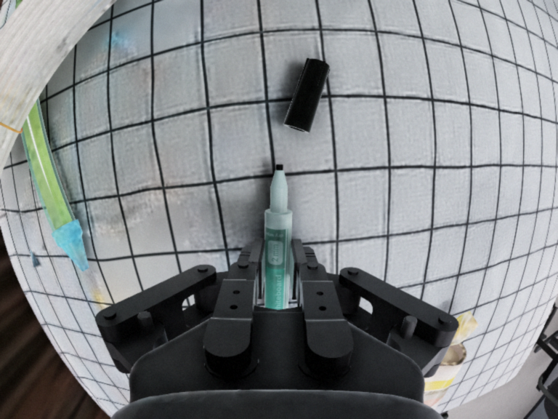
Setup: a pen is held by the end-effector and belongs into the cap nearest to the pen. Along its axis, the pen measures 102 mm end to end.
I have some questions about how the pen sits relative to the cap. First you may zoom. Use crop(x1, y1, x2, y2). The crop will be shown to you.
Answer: crop(220, 120, 340, 240)
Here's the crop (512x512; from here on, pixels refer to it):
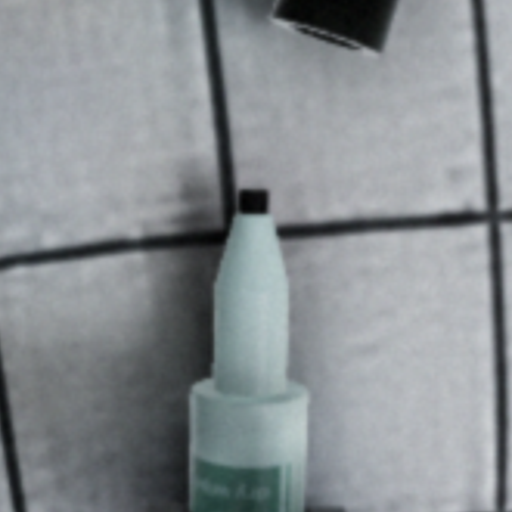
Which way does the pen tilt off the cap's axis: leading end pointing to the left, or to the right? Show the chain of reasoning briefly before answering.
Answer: Leading end at [254, 189]
30 mm back along its center line: [249, 407]
If it were straight, that would be at [186, 396]
The difference has a component of 62.9 px to the right
At about 7.23 px/mm, that's 62.9 / 7.23 = 8.7 mm
Its tail end leans asin(8.7 / 30) = 17° that way, so its leading end points to the left
So: Left
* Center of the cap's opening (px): [326, 38]
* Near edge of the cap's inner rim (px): [327, 34]
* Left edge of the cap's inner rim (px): [289, 25]
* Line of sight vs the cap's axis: 85°
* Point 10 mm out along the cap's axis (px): [302, 109]
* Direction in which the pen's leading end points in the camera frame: [0.02, -0.97, -0.23]
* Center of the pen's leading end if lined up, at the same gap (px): [273, 196]
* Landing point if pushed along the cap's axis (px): [306, 31]
